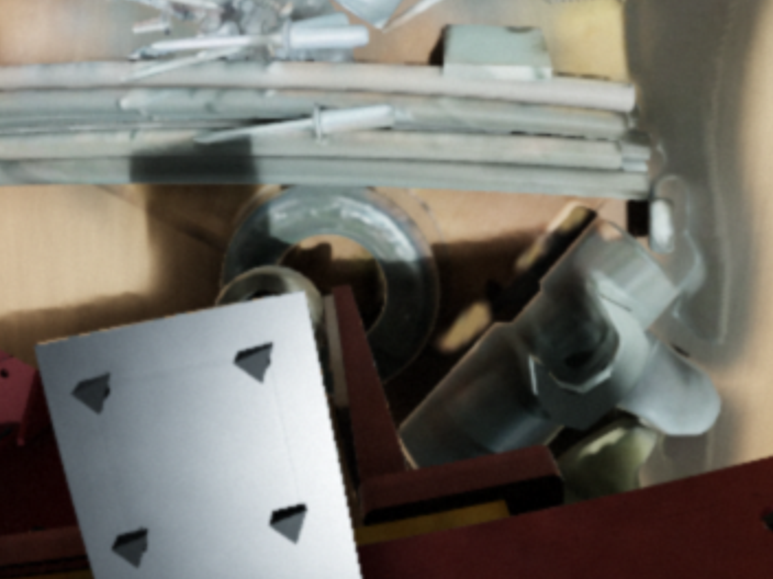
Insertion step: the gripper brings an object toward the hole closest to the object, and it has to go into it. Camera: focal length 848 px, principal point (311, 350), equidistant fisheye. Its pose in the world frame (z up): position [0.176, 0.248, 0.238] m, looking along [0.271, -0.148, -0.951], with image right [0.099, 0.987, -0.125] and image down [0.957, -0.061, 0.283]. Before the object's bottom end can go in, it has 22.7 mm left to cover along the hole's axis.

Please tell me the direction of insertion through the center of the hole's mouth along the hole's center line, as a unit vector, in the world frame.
[0.00, 0.00, -1.00]
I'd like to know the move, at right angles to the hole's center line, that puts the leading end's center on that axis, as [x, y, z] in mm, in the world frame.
[0.3, 8.8, 0.0]
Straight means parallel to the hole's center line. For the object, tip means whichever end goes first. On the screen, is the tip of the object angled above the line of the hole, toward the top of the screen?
No
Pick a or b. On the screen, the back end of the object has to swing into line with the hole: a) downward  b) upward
a
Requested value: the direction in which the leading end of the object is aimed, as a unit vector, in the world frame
[0.15, 0.00, -0.99]
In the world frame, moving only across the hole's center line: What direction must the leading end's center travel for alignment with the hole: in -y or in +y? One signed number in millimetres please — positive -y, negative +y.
-9
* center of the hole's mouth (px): (326, 295)
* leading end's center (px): (272, 321)
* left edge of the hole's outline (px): (255, 293)
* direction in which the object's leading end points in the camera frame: [0.14, -0.14, 0.98]
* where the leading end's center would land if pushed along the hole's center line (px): (288, 296)
